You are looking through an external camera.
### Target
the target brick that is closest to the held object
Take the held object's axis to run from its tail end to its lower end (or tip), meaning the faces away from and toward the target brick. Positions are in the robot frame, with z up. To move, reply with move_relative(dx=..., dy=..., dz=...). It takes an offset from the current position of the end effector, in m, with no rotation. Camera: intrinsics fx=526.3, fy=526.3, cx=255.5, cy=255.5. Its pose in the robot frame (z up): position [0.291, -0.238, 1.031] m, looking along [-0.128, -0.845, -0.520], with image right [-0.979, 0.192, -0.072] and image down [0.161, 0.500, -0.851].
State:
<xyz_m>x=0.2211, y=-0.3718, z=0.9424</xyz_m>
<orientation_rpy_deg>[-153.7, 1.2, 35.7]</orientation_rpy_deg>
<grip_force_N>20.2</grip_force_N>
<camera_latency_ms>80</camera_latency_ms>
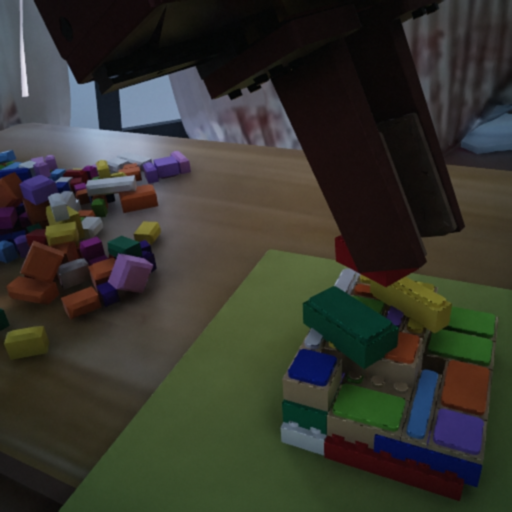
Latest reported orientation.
[-153.7, 1.2, 35.7]
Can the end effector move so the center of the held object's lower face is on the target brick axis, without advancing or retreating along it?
move_relative(dx=0.0113, dy=0.0048, dz=0.0000)
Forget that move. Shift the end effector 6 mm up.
move_relative(dx=0.0000, dy=0.0000, dz=0.0060)
